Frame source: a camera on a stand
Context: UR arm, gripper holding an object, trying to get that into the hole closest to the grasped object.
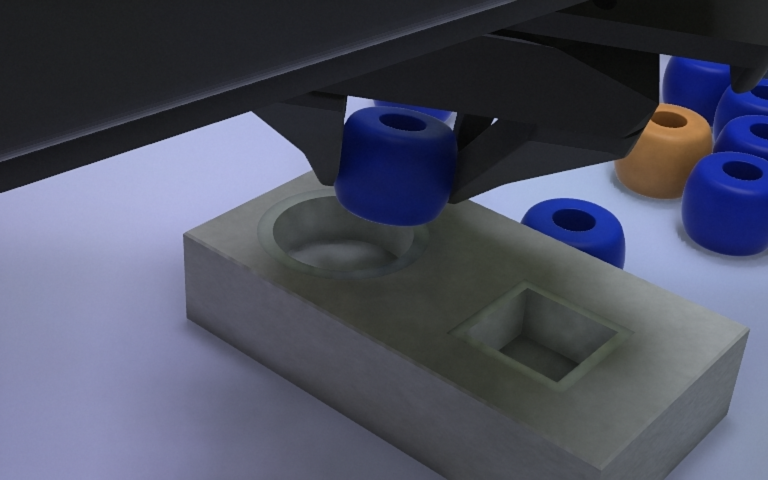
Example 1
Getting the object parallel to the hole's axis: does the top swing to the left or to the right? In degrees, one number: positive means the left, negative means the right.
6
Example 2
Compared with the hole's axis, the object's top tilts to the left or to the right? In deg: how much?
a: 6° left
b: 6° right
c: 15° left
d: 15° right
b
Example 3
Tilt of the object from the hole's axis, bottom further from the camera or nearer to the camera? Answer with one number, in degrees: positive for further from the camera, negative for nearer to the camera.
-8
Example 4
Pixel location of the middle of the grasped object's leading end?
x=387, y=207
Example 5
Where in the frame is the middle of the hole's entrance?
x=343, y=231
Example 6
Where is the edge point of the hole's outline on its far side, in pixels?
x=346, y=196
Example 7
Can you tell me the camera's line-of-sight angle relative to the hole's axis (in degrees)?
58°
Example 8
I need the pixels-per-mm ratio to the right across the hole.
4.2
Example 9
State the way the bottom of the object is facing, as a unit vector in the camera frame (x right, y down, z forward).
[-0.16, 0.90, 0.40]
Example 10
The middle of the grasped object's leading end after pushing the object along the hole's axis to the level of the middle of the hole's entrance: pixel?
x=385, y=233
